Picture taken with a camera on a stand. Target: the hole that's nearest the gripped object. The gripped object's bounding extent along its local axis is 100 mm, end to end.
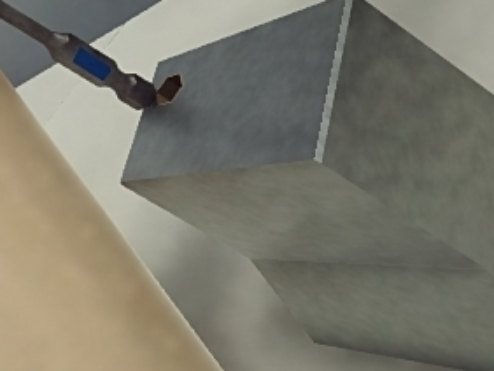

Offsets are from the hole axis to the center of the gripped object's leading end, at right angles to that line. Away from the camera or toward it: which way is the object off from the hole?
away
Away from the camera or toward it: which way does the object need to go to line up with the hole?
toward
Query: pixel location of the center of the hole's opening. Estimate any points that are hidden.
[168, 89]
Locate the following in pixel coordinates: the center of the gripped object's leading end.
[148, 99]
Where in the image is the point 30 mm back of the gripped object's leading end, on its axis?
[42, 35]
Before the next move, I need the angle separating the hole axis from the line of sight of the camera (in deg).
59°
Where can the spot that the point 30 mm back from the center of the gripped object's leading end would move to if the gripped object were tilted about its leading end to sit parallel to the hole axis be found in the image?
[43, 34]
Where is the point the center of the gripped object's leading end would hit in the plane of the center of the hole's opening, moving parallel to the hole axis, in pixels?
[149, 100]
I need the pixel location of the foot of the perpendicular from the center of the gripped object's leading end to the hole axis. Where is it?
[167, 88]
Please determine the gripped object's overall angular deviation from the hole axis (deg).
0°
